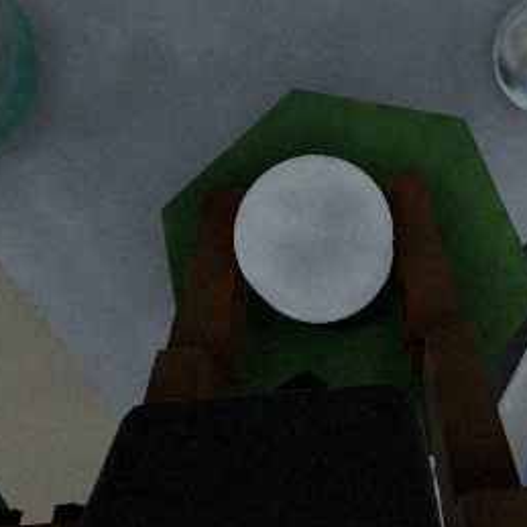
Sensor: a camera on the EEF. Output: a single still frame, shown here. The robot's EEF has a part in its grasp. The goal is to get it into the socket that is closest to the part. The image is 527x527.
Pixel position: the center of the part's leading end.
(319, 245)
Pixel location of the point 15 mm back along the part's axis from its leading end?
(312, 229)
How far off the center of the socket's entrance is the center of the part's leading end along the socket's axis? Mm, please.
Unclear when looking along the axis: roughly 0 to 11 mm. A side view would help.
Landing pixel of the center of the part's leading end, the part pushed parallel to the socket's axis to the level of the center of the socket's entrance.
(323, 254)
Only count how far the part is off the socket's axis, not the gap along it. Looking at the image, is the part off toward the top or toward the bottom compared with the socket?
It's off toward the bottom of the image.
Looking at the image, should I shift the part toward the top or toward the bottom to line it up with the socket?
Shift it toward the top of the image.
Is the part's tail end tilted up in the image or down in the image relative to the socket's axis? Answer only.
Down
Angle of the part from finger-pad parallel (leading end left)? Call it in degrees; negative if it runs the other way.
0
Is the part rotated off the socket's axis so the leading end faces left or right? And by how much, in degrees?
Left, 1°
